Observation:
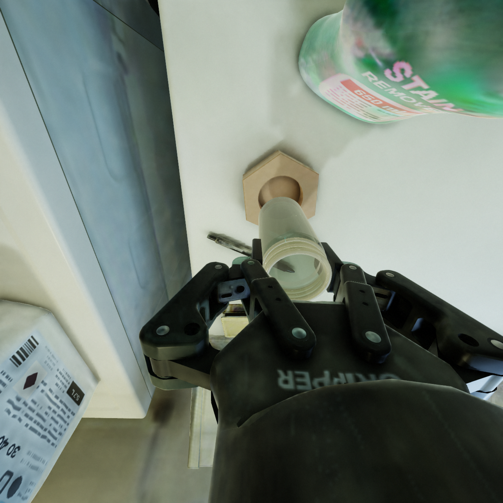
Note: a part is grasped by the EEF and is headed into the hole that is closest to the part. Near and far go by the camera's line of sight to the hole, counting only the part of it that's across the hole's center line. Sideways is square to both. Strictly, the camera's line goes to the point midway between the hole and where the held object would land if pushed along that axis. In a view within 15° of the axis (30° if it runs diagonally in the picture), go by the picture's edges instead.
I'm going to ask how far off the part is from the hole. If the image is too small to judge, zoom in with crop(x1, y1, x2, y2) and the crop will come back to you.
crop(180, 140, 350, 310)
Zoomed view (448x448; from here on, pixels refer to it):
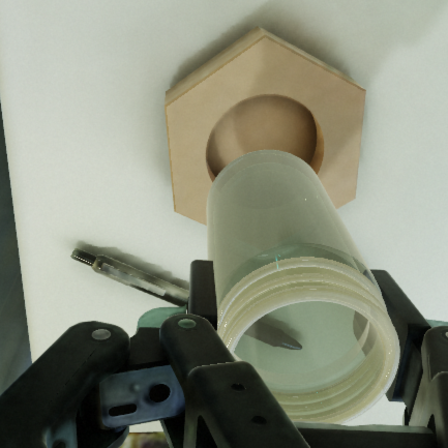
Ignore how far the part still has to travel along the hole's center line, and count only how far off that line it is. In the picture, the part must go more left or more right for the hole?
More right
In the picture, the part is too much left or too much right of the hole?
Too much left
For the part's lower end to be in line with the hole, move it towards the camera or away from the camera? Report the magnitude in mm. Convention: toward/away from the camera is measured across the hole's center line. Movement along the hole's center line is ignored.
8.9 mm towards
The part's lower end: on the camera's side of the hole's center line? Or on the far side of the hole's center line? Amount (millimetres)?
8.9 mm to the far side
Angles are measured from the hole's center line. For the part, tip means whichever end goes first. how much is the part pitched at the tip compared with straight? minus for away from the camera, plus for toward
-3.2°
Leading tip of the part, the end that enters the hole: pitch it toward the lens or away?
Toward the lens
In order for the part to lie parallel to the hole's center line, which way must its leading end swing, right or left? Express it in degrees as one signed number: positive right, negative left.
-0.6
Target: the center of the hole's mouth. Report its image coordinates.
[264, 154]
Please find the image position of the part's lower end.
[264, 205]
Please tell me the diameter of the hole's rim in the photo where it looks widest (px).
121
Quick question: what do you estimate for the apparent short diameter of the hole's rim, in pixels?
111
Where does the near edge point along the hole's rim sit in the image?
[245, 98]
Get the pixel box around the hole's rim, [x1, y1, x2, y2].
[205, 93, 323, 209]
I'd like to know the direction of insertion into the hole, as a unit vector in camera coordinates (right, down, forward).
[-0.01, -0.55, 0.84]
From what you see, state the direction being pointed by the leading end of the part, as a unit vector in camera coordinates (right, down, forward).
[0.02, -0.50, 0.86]
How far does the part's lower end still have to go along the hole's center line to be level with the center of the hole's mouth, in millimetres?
29.3 mm
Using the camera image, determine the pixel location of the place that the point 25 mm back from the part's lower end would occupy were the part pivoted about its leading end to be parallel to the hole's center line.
[272, 232]
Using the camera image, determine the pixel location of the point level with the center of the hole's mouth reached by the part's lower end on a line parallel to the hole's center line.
[256, 178]
